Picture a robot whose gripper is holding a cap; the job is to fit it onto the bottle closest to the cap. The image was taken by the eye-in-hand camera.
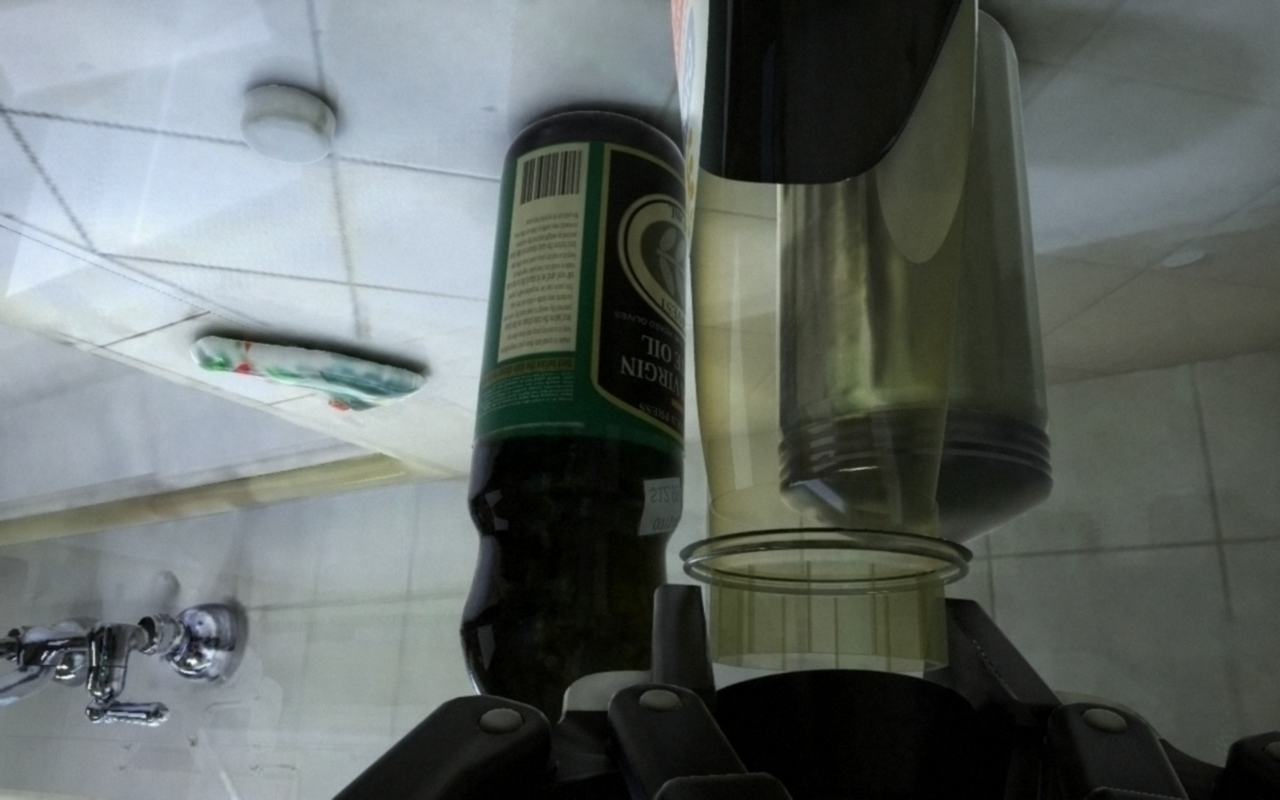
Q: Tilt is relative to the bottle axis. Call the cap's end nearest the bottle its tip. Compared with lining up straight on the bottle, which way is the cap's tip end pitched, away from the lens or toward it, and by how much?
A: Away from the lens, 17°

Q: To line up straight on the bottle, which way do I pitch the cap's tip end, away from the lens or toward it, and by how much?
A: Toward the lens, 17°

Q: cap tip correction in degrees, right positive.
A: 3

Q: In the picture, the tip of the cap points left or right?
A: left

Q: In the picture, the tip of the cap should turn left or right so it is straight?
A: right
